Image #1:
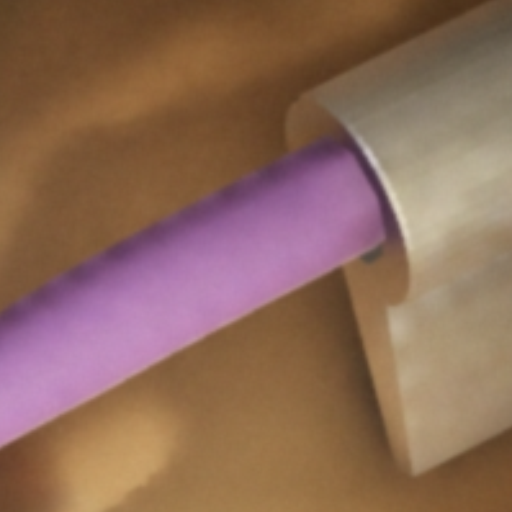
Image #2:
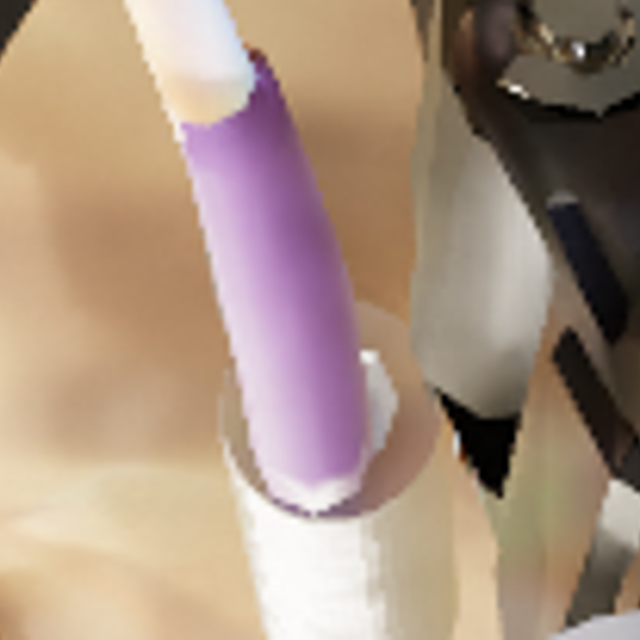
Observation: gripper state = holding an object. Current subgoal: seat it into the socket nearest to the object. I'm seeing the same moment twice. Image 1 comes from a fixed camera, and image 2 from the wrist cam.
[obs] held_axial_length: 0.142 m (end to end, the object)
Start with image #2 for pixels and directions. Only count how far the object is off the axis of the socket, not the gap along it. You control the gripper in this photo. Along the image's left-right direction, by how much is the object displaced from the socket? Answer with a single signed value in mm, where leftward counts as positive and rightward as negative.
+2.6 mm

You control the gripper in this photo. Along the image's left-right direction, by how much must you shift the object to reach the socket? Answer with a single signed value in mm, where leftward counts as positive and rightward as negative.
-2.6 mm

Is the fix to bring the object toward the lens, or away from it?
Away from the lens, 4.8 mm.

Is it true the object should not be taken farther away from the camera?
No
